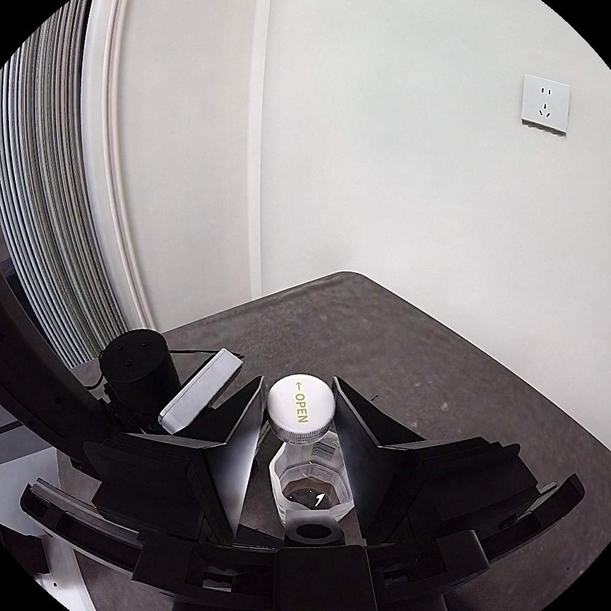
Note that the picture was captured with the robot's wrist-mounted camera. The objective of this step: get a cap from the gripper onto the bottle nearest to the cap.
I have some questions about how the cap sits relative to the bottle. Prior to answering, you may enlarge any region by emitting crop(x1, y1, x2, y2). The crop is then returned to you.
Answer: crop(190, 360, 370, 540)
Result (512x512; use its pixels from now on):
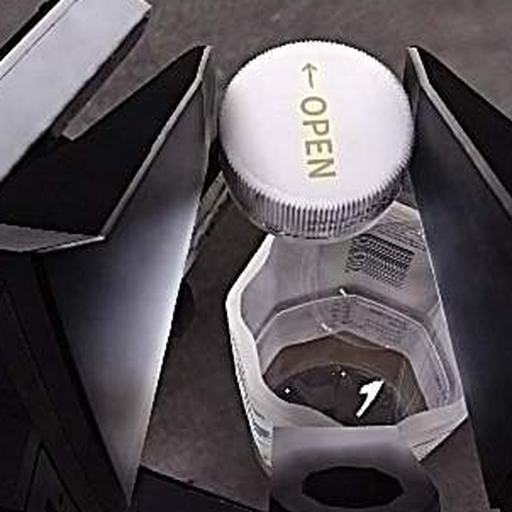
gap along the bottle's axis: 17.3 mm
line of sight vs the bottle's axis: 25 degrees
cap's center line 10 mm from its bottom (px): [316, 133]
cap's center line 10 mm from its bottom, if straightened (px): [315, 129]
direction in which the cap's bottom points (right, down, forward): [-0.06, 0.77, 0.64]
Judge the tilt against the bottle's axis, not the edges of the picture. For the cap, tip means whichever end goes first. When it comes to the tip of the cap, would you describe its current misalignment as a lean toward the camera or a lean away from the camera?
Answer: Away
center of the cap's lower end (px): [313, 162]
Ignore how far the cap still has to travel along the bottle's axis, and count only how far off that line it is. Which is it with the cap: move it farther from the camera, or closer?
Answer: Move it closer to the camera, 5.6 mm.
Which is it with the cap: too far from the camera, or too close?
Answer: Too far from the camera, 5.6 mm.
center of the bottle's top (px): [388, 246]
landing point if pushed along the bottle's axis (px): [310, 208]
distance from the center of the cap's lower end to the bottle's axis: 15.9 mm
